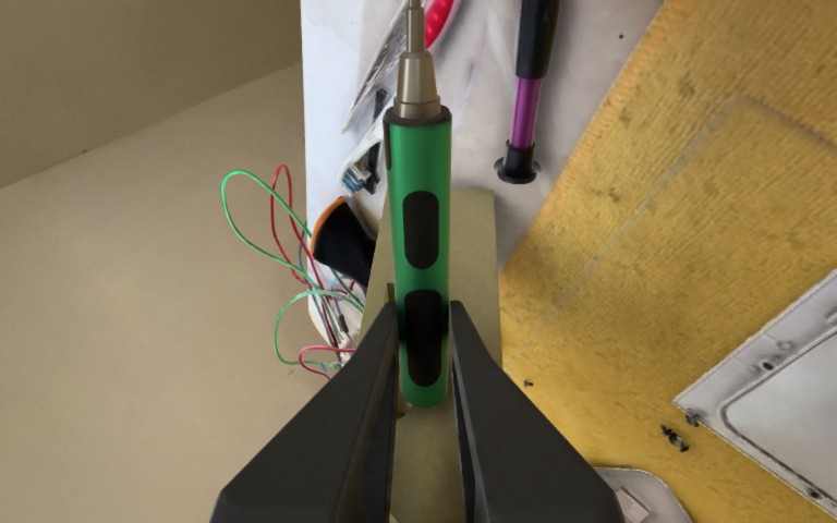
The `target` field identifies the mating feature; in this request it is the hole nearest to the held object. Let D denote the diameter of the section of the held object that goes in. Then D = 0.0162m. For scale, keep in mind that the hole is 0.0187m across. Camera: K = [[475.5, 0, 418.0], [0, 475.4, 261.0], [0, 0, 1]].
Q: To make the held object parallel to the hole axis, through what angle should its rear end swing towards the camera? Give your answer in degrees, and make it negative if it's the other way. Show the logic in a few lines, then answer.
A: If it were straight, the held object would be seen about 28° from end-on
It's seen about 40° from end-on
Its rear end leans 40 - 28 = 12° farther from the camera, so its leading end points closer to the camera
Answer: 12
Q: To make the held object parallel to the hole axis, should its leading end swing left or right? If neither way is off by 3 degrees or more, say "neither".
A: neither
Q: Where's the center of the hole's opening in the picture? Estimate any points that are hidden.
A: (387, 395)
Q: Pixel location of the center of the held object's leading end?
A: (424, 390)
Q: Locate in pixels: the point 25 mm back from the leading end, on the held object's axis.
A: (423, 337)
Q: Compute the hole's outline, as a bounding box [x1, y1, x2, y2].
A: [361, 372, 414, 421]
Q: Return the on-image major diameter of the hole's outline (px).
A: 54
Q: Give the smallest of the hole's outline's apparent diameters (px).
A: 49
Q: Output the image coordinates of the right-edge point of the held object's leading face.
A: (447, 388)
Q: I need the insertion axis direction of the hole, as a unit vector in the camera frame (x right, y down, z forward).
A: [0.02, 0.68, 0.73]
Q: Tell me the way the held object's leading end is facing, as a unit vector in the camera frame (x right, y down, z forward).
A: [0.02, 0.82, 0.57]
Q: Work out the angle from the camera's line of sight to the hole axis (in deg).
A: 28
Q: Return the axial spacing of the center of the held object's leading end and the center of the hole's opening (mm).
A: 3.1
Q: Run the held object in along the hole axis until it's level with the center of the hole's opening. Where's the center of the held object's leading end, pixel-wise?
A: (424, 394)
